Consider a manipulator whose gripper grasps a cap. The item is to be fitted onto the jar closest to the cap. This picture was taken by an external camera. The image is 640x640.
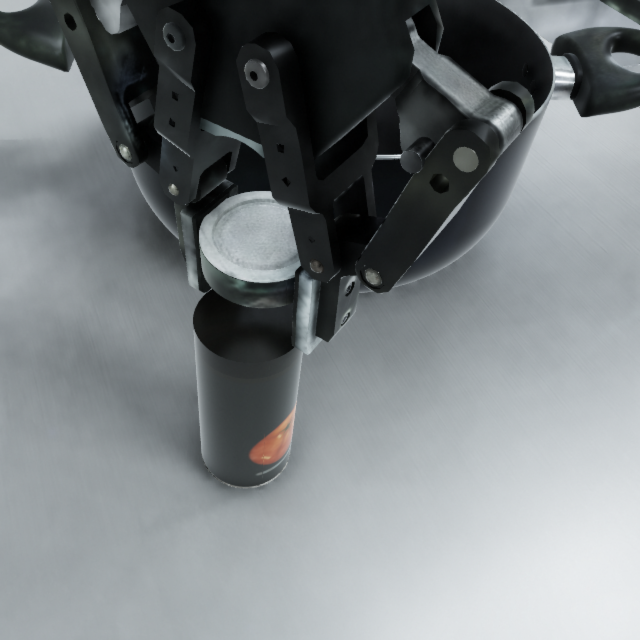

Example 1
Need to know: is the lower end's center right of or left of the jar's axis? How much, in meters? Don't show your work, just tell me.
Right, 0.0037 m

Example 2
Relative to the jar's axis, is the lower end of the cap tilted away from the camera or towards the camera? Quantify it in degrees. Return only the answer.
Away, 3 deg

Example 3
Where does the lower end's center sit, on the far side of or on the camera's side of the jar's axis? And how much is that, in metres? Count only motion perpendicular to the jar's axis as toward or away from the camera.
Far side, 0.0024 m

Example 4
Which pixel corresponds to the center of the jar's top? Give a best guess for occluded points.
[250, 318]

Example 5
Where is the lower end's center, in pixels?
[263, 261]

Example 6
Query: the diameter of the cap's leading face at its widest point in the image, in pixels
123 px

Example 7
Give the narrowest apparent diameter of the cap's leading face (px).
89 px

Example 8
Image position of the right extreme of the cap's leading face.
[324, 262]

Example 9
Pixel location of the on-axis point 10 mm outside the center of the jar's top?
[250, 298]

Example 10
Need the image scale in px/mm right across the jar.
2.8

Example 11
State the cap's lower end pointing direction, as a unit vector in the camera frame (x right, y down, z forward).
[-0.06, 0.62, 0.78]

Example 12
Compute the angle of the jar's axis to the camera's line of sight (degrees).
42 deg

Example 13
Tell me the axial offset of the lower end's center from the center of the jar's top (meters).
0.0258 m

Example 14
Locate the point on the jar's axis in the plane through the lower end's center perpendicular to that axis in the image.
[251, 265]

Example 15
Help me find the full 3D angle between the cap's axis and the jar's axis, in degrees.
4 deg
